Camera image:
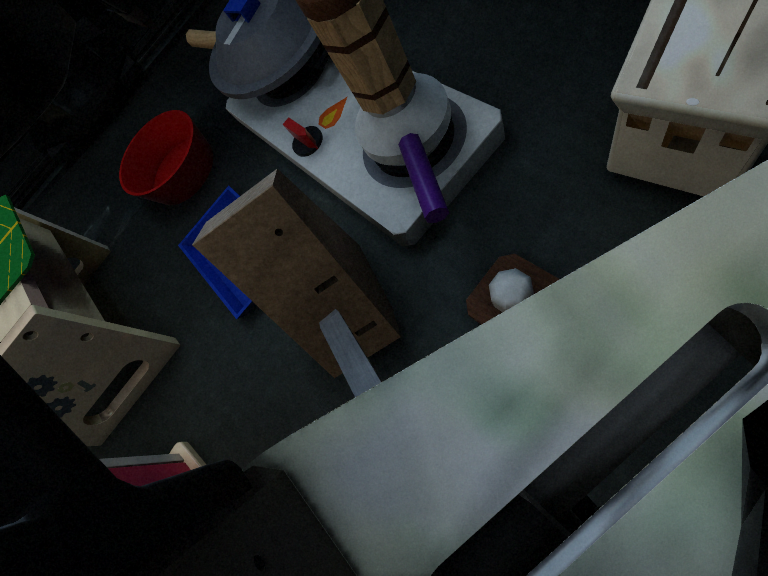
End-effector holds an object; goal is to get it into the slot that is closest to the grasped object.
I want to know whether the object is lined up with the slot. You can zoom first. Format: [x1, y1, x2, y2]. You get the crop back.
[260, 250, 400, 390]
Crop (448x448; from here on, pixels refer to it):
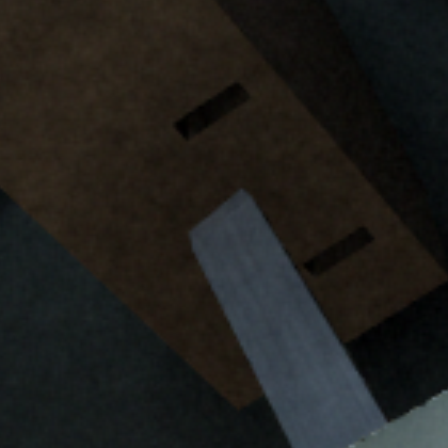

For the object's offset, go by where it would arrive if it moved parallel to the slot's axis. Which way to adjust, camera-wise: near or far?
Near.

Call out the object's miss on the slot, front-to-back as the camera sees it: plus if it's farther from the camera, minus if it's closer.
+2.3 mm

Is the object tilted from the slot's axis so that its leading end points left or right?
left

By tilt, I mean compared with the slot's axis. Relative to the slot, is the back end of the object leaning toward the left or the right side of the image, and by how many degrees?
Toward the right side, 15 degrees

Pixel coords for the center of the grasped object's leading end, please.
(217, 211)

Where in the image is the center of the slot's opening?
(211, 111)

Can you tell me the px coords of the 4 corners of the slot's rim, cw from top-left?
(171, 124), (237, 80), (251, 97), (186, 140)

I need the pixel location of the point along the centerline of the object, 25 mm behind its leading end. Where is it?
(260, 289)

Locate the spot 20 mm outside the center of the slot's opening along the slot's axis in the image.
(215, 163)

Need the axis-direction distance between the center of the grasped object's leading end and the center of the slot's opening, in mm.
32.3

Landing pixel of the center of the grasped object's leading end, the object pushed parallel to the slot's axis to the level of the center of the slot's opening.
(211, 121)

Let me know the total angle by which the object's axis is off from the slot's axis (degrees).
15
